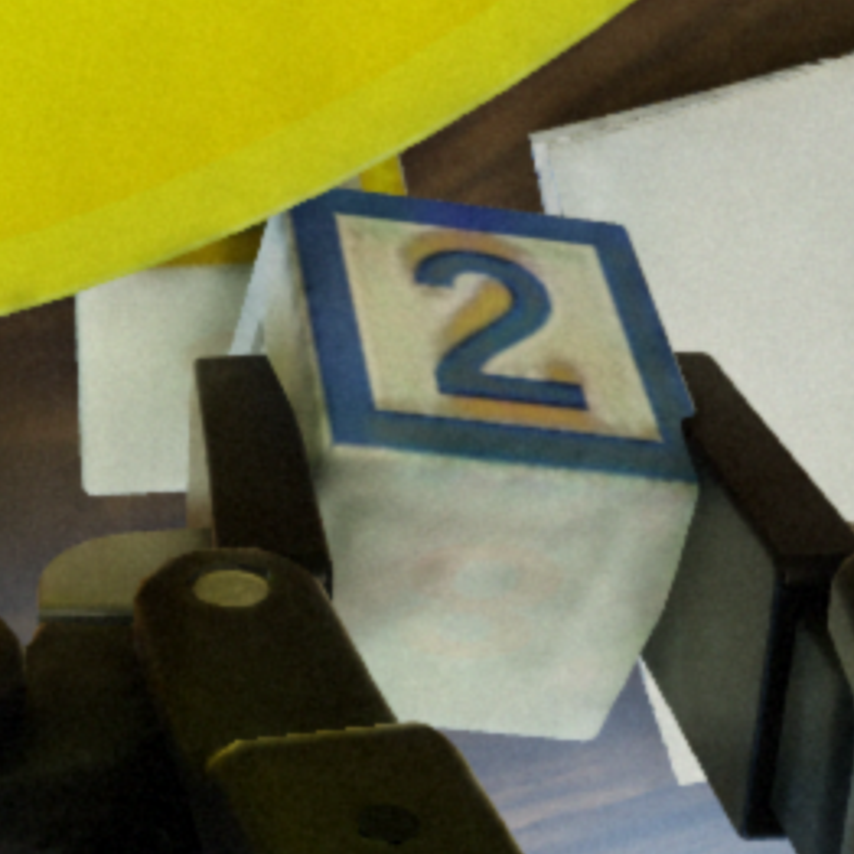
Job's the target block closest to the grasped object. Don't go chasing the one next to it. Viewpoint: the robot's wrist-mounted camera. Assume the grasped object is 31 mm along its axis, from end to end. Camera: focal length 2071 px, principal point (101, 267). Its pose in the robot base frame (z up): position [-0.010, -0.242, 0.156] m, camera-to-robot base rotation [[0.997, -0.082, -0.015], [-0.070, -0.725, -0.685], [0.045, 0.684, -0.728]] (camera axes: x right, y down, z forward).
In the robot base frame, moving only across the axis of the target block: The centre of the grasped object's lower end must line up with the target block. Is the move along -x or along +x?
-x
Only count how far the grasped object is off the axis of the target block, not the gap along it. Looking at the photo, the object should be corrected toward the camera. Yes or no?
No
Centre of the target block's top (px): (244, 385)
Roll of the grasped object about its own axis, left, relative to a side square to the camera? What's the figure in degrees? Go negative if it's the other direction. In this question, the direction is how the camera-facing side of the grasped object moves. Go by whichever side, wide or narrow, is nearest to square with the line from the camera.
-24
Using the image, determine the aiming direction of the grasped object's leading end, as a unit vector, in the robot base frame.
[0.01, -0.05, -1.00]
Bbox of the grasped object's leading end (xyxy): [201, 173, 631, 471]
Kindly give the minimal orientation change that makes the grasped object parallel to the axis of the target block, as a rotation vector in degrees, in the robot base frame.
[3, 0, 0]
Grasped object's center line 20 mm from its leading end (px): (444, 503)
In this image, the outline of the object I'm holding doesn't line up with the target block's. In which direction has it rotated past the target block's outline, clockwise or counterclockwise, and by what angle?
Clockwise, 11°.
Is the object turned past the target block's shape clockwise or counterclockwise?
clockwise
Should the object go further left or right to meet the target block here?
left
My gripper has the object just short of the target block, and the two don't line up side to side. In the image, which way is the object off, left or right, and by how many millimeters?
Right, 14.7 mm
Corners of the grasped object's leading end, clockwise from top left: (277, 173), (631, 215), (521, 471), (201, 439)
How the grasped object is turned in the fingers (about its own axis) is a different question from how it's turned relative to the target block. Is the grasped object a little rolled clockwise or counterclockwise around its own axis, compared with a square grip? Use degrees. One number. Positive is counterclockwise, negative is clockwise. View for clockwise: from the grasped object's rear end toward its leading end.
-9
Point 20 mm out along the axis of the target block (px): (267, 561)
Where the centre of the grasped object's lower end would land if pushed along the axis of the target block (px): (403, 312)
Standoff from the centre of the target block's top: 0.24 cm
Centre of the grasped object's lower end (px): (407, 332)
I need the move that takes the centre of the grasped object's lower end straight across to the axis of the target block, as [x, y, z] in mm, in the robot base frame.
[-13.9, -7.5, 0.0]
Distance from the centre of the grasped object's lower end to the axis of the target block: 1.58 cm
